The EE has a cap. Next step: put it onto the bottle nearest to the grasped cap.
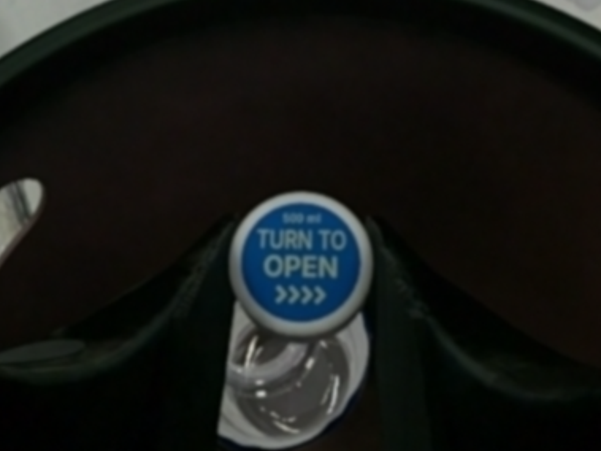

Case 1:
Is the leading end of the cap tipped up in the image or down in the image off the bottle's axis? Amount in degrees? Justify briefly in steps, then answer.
Leading end at [302, 273]
10 mm back along its center line: [301, 264]
If it were straight, that would be at [300, 262]
The difference has a component of 2.7 px down in the image
At about 4.63 px/mm, that's 2.7 / 4.63 = 0.6 mm
Its top leans asin(0.6 / 10) = 3° that way, so its leading end points up in the image
Answer: up, 3°

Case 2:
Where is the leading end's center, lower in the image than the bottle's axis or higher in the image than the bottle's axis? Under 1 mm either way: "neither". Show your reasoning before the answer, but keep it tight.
Leading end at [302, 273], bottle at [250, 316]
Gap along the axis ≈ 4.6 mm
Pushed straight on, it lands at [302, 277]
Its miss has a component of 38.7 px up in the image
Scale that way ≈ 4.34 px/mm
Offset = 38.7 / 4.34 = 8.9 mm
Answer: higher
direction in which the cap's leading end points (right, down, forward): [0.03, 0.36, 0.93]
